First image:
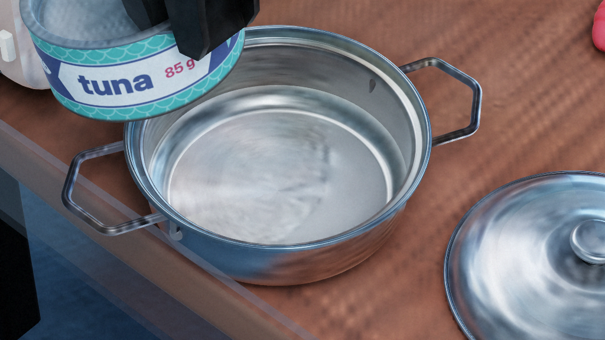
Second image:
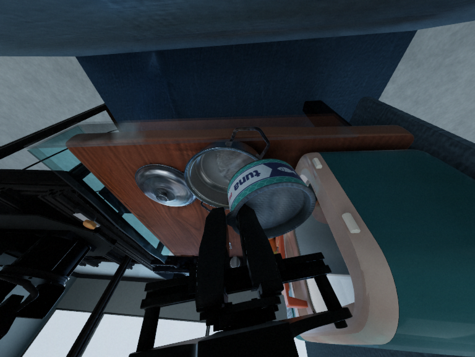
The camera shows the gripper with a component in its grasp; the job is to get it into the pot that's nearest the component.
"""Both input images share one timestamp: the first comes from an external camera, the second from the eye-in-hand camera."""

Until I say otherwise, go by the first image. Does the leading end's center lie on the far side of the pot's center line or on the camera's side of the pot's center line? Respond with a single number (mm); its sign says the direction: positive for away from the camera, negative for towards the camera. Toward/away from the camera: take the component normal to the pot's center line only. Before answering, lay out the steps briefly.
The first image: leading end at (147, 56), pot at (277, 130)
The second image: leading end at (261, 188), pot at (227, 184)
Let g be the gap along the axis, d the offset away from the first image's camera, and s the offset to the right in the first image
s ≈ -41.3 mm
In the first image it looks 23.4 mm out along the axis: 0.68 g + 0.73 d + 0.04 s = 23.4
In the second image it looks 31.9 mm across the axis (right is positive): 0.84 d - 0.55 s = 31.9
Solving: g = 25.1 mm, d = 10.9 mm
Answer: +10.9
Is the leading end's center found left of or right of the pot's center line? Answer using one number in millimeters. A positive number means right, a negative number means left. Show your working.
Leading end at (147, 56), pot at (277, 130)
Gap along the axis ≈ 24.7 mm
Pushed straight in, it lands at (151, 109)
Its miss has a component of 125.2 px left
Scale that way ≈ 3.03 px/mm
Offset = 125.2 / 3.03 = 41.3 mm
Answer: -41.3
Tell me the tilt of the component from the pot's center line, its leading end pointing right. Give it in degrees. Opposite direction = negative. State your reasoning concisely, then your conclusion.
Leading end at (147, 56)
10 mm back along its center line: (139, 32)
If it were straight, that would be at (146, 34)
The difference has a component of 6.8 px left
At about 3.16 px/mm, that's 6.8 / 3.16 = 2.2 mm
Its back end leans asin(2.2 / 10) = 13° that way, so its leading end points right
Answer: +13
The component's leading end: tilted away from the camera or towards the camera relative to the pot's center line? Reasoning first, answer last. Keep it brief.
If it were straight, the component would be seen about 46° from end-on
It's seen about 53° from end-on
Its back end leans 53 - 46 = 7° away from the camera, so its leading end points towards the camera
Answer: towards
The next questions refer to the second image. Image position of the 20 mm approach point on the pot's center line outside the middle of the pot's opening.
(225, 198)
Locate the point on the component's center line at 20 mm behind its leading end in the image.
(268, 204)
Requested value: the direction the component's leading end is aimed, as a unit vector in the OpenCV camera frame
[-0.16, -0.61, 0.78]
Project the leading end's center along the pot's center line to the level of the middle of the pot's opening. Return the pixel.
(260, 170)
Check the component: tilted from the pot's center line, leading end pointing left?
yes
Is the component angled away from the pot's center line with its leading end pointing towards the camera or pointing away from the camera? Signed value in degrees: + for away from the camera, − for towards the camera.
+6
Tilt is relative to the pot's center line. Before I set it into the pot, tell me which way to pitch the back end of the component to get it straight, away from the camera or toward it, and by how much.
Away from the camera by 6°
